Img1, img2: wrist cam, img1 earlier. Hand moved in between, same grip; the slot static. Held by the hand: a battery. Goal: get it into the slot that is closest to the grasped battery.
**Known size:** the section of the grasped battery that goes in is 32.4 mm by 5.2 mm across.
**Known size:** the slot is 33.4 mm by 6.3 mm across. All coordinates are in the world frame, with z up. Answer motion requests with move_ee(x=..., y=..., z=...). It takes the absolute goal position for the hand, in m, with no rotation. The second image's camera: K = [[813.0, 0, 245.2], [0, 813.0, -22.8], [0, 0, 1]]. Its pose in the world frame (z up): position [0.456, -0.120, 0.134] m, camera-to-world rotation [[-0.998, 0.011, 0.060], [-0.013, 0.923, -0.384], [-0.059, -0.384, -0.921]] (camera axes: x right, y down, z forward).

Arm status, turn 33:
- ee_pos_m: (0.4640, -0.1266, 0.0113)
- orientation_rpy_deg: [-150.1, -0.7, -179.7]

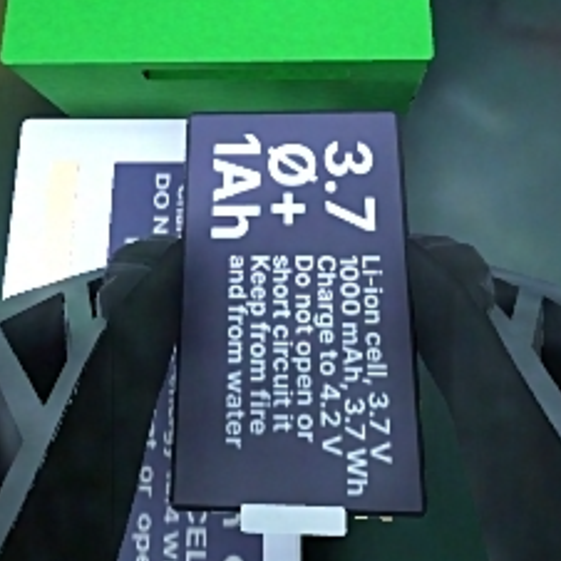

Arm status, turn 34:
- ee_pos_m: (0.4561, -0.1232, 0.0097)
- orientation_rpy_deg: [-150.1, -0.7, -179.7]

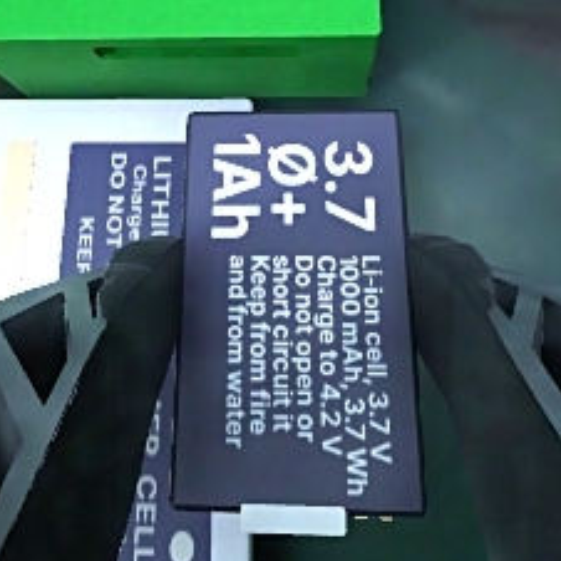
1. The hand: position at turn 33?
(0.4640, -0.1266, 0.0113)
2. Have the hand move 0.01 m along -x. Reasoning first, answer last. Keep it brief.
Now at (0.4561, -0.1232, 0.0097)
Move by (-0.0100, 0.0000, 0.0000)
x: 0.4561 - 0.0100 = 0.4461
y: -0.1232 + 0.0000 = -0.1232
z: 0.0097 + 0.0000 = 0.0097
Final answer: move_ee(x=0.4461, y=-0.1232, z=0.0097)
